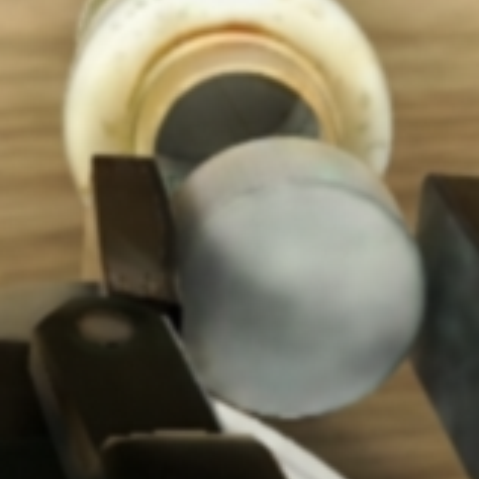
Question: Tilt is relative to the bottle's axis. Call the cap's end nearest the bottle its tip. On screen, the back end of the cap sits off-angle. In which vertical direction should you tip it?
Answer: Up

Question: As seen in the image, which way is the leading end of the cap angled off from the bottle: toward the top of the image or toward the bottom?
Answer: top

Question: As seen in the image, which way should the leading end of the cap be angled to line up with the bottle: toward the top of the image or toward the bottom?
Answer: bottom

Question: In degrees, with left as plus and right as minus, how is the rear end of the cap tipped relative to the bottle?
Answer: -5°

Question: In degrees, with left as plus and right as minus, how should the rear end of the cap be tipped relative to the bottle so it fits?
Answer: +5°

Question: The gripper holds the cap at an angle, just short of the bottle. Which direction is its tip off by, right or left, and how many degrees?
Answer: Left, 5 degrees

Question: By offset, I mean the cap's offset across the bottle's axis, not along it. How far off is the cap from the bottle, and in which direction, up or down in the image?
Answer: 8.8 mm down

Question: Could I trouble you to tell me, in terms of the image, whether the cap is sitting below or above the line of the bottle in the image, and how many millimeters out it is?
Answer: Below, 8.8 mm

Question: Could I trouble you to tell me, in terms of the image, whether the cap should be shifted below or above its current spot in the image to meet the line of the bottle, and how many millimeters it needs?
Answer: Above, 8.8 mm

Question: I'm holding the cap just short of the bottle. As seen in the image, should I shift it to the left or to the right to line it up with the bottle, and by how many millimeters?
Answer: To the left, 3.4 mm

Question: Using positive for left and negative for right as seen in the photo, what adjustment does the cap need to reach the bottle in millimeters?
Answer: +3.4 mm

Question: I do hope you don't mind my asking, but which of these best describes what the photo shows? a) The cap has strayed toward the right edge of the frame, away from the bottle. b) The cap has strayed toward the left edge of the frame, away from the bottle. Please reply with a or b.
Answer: a
